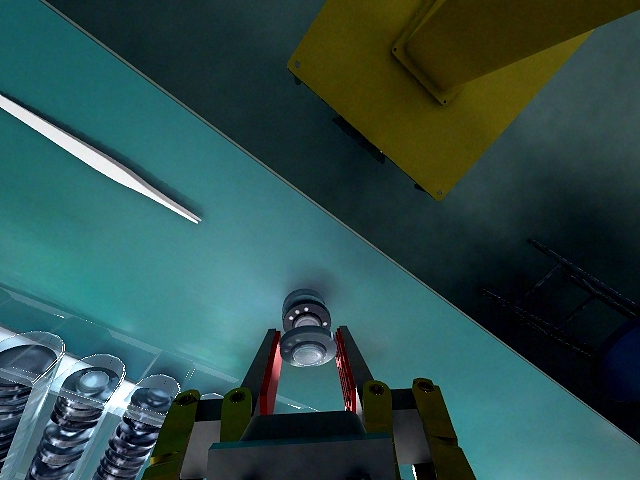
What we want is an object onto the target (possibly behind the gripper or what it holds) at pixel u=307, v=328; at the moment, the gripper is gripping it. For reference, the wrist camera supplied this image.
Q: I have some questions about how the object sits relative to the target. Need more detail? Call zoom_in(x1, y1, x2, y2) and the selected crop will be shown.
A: zoom_in(250, 270, 370, 390)
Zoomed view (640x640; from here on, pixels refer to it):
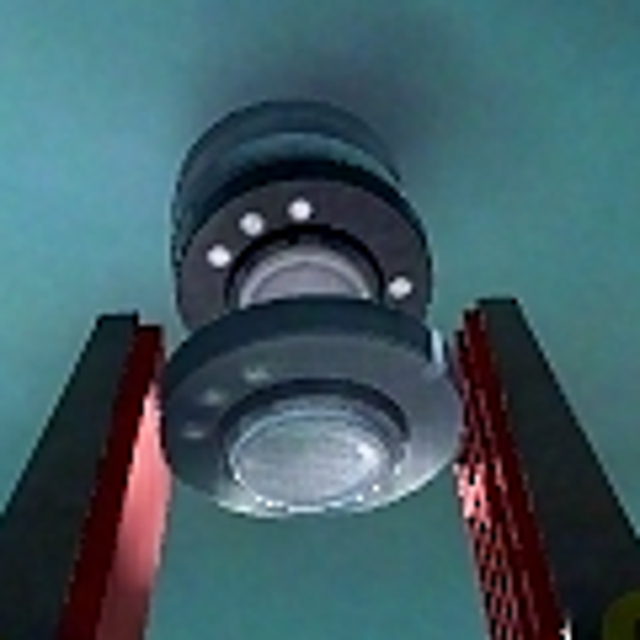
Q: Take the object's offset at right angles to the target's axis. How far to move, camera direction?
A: 6.8 mm away from the camera.
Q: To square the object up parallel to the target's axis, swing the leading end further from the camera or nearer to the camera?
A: further
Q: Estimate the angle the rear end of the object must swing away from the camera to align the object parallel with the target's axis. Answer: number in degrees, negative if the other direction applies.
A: -14
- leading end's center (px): [310, 391]
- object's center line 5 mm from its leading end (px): [311, 430]
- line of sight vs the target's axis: 38°
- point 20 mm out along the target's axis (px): [309, 417]
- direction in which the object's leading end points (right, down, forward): [-0.07, -0.54, 0.84]
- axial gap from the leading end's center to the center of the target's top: 23.3 mm
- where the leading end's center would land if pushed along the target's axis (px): [306, 268]
